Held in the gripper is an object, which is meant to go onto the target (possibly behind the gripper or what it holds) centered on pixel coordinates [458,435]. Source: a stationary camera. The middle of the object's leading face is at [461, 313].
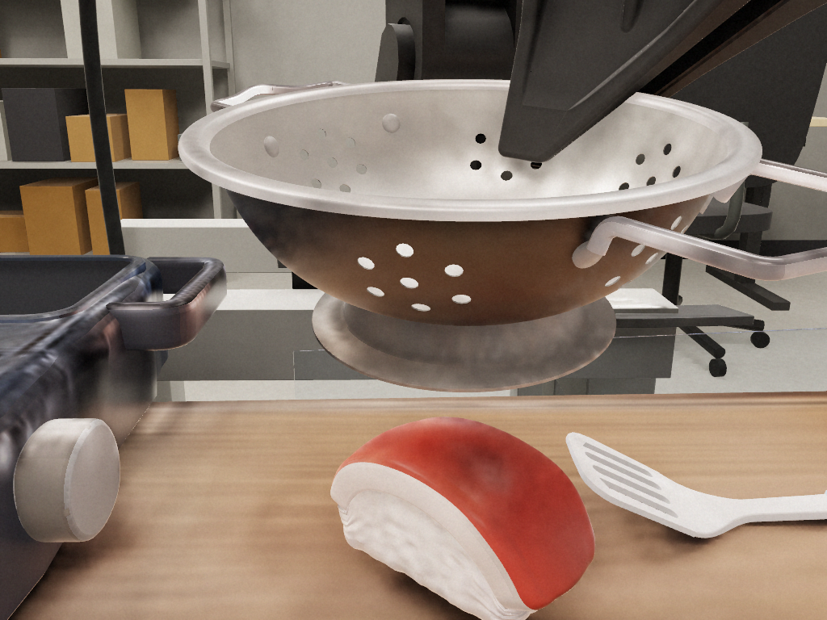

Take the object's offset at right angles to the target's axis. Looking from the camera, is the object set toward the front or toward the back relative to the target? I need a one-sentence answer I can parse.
It is set toward the front.
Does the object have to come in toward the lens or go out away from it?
out
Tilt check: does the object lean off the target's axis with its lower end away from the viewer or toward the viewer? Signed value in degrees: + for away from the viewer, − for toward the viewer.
9
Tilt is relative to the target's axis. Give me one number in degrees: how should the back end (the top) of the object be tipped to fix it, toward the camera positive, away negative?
-9°
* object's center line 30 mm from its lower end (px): [464, 167]
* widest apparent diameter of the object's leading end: 303 px
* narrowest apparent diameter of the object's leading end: 137 px
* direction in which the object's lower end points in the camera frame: [0.01, 0.90, 0.44]
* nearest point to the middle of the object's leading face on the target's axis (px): [461, 309]
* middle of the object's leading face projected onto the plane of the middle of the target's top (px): [458, 440]
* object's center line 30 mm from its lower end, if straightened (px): [465, 162]
